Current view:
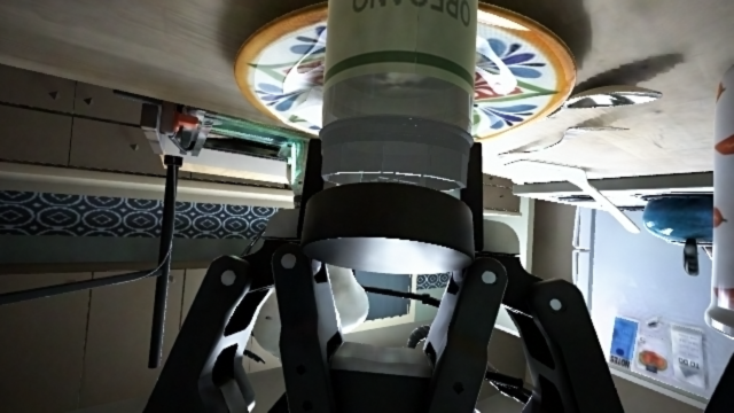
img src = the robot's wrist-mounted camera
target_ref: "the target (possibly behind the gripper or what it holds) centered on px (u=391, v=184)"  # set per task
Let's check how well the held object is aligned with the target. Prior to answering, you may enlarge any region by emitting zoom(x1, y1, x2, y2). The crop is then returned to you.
zoom(290, 90, 540, 340)
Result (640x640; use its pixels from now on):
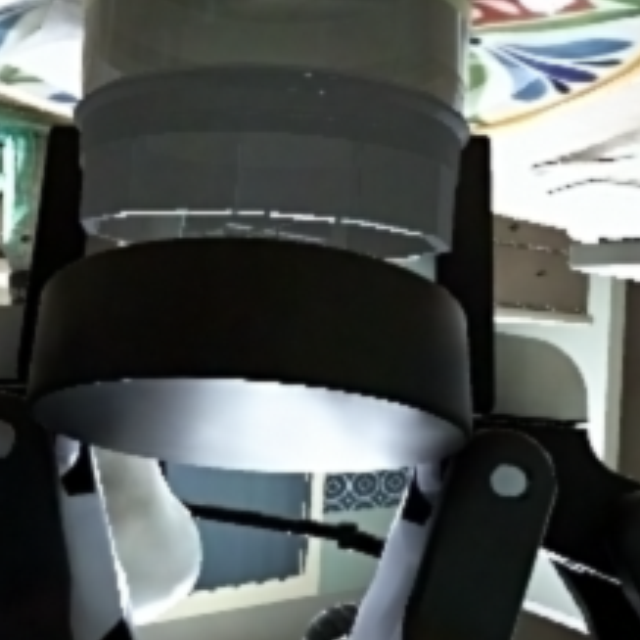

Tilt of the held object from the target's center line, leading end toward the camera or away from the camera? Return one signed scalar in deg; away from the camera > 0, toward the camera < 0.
20

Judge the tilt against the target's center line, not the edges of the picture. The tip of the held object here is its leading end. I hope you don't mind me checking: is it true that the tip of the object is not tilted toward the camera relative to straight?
Yes

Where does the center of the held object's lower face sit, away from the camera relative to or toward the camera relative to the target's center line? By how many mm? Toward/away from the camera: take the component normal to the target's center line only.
Can't tell exactly from this view: somewhere between 2.0 mm toward and 11.0 mm away. I'd look again from closer, or from another side.
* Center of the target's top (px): (260, 241)
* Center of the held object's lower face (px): (248, 326)
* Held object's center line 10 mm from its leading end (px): (243, 406)
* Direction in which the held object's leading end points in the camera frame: [0.09, -0.92, 0.37]
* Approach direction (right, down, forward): [0.07, -1.00, 0.04]
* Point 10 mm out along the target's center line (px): (255, 323)
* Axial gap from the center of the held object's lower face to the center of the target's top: 10.5 mm
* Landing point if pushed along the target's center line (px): (254, 242)
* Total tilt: 20°
